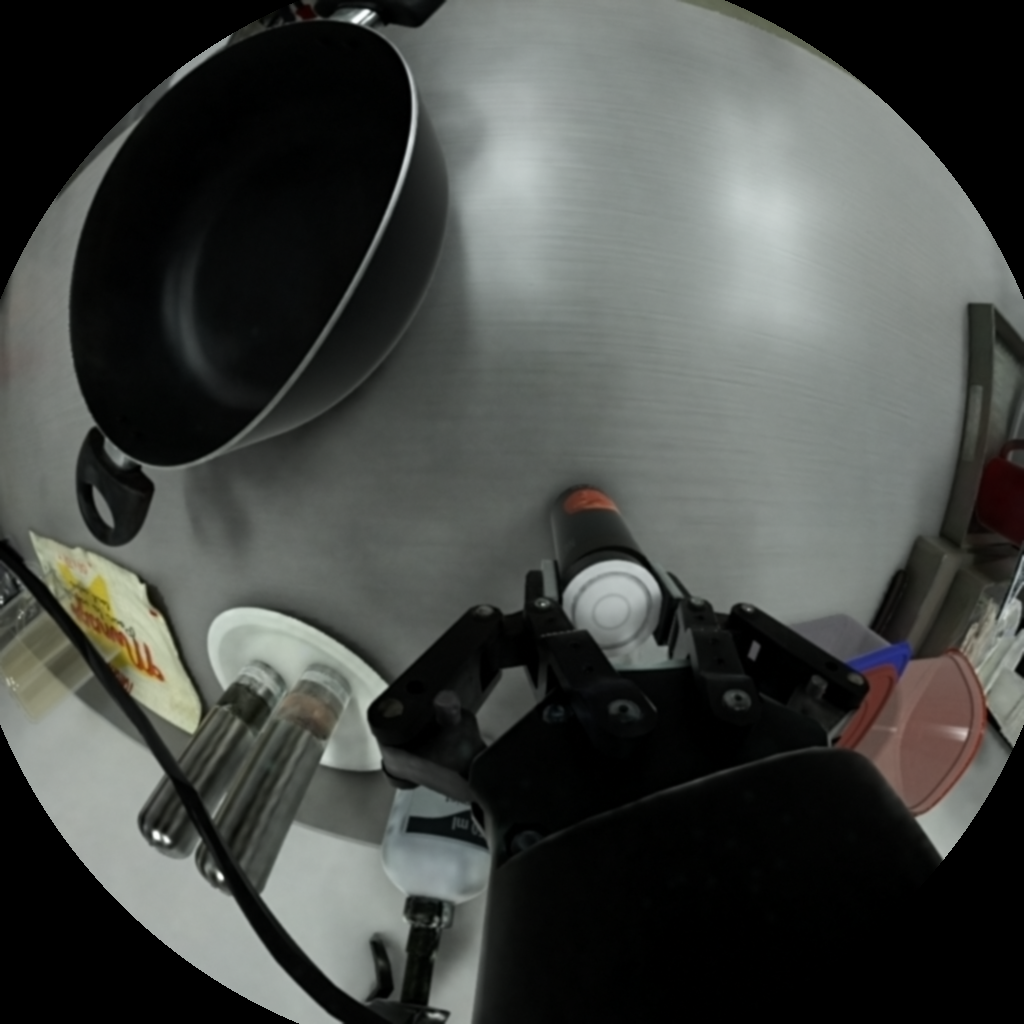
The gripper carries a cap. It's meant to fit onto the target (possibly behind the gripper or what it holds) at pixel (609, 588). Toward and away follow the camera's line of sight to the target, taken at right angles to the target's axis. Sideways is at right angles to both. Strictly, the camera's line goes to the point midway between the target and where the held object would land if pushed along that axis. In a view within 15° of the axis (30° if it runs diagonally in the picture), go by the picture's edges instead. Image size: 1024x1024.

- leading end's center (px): [605, 599]
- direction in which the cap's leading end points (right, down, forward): [0.03, -0.17, 0.99]
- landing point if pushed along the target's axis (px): [602, 590]

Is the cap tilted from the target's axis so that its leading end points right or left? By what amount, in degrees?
left, 4°

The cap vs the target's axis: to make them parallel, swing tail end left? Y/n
yes

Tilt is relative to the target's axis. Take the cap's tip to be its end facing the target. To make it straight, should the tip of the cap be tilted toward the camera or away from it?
The tip should be tilted 10° toward the camera.

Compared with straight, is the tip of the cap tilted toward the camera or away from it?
The tip is tilted 10° away from the camera.
